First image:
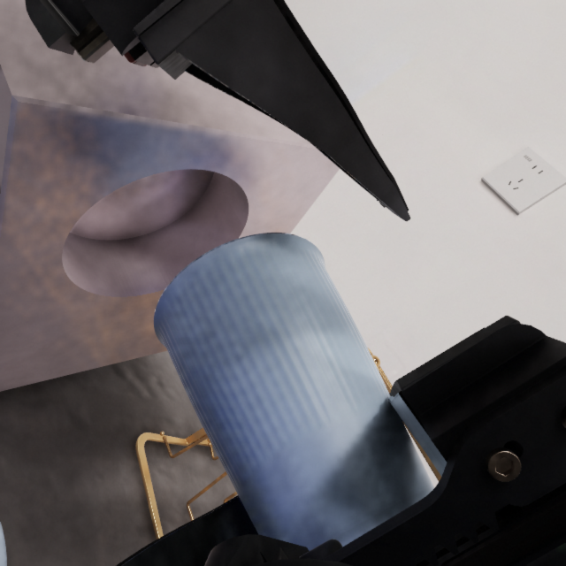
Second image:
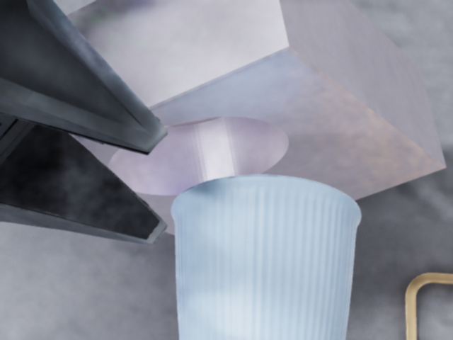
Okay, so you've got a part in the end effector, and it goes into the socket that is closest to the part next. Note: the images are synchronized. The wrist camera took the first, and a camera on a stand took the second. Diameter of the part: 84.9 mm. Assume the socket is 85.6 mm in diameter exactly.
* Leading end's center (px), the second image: [265, 213]
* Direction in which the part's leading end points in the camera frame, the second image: [0.04, -0.91, 0.42]
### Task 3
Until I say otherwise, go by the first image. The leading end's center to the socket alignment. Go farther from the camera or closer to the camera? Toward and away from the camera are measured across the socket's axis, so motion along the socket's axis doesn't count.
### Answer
Closer
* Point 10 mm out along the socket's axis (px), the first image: [172, 258]
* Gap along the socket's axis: 36.4 mm
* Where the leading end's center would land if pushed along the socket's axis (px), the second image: [251, 140]
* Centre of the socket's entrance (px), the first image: [164, 241]
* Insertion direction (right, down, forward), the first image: [-0.48, -0.79, 0.37]
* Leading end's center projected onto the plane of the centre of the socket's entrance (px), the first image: [212, 242]
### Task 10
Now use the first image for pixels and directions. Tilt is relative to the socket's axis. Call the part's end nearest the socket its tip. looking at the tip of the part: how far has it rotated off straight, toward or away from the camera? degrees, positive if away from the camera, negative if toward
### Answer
+12°
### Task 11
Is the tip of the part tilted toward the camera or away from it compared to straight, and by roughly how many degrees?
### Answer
Away from the camera, 12°
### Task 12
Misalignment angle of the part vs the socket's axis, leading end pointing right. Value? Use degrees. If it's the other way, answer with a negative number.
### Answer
3
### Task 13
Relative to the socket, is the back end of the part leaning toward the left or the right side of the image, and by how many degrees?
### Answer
Toward the left side, 3 degrees
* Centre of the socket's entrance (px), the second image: [198, 158]
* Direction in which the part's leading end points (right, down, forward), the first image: [-0.42, -0.71, 0.56]
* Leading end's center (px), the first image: [244, 300]
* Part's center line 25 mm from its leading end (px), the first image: [265, 342]
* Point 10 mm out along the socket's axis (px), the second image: [202, 178]
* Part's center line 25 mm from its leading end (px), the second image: [264, 266]
